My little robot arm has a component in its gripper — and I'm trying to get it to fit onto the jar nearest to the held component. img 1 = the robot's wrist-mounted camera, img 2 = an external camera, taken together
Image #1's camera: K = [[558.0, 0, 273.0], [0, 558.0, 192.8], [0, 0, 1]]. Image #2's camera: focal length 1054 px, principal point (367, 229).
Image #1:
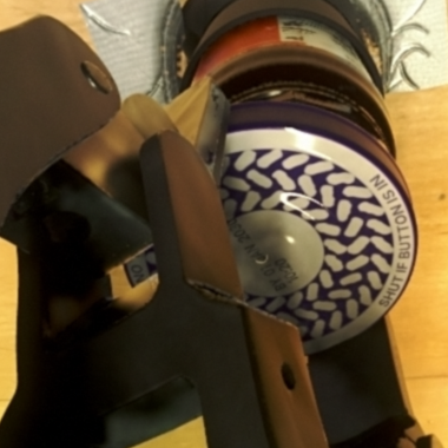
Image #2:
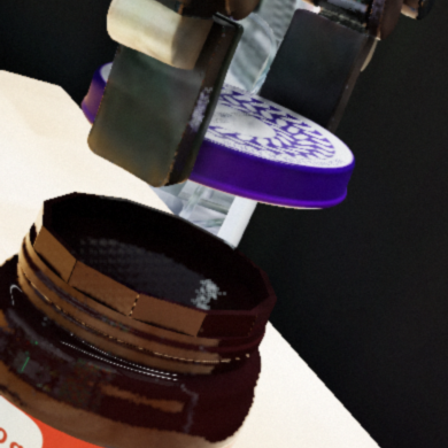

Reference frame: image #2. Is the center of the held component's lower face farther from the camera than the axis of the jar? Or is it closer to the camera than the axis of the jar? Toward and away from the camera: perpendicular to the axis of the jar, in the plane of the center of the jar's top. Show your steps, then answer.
Image #2: leading end at (217, 149), jar at (162, 250)
Image #1: leading end at (269, 233), jar at (290, 201)
Let g be the gap along the axis, d the offset away from image #2's camera, and s the offset to the right in image #2
s ≈ 2.4 mm
In image #2 it looks 27.4 mm out along the axis: 0.94 g + 0.34 d = 27.4
In image #1 it looks -5.5 mm across the axis (right is positive): -0.82 d + 0.58 s = -5.5
Solving: g = 26.1 mm, d = 8.4 mm
So: farther
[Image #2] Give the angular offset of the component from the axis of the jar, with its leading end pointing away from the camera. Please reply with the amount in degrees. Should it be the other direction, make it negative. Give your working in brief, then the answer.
If it were straight, the component would be seen about 76° from end-on
It's seen about 75° from end-on
Its back end leans 76 - 75 = 1° closer to the camera, so its leading end points farther from the camera
So: 1
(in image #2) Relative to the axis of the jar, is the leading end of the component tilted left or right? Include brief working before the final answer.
Leading end at (217, 149)
10 mm back along its center line: (230, 110)
If it were straight, that would be at (233, 111)
The difference has a component of 2.8 px left
At about 4.26 px/mm, that's 2.8 / 4.26 = 0.7 mm
Its back end leans asin(0.7 / 10) = 4° that way, so its leading end points right
So: right
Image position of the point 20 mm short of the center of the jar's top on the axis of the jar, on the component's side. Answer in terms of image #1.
(294, 240)
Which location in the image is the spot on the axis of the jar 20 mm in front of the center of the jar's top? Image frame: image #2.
(194, 176)
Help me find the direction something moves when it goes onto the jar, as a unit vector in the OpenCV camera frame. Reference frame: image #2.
[-0.42, 0.87, 0.25]
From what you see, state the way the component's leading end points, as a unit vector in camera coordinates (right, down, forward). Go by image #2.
[-0.36, 0.89, 0.27]
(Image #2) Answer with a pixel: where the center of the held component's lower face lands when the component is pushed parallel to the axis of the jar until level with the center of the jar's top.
(176, 243)
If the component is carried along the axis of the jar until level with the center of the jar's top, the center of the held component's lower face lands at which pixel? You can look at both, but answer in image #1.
(267, 181)
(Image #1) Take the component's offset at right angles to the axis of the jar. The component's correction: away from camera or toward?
Away from the camera.
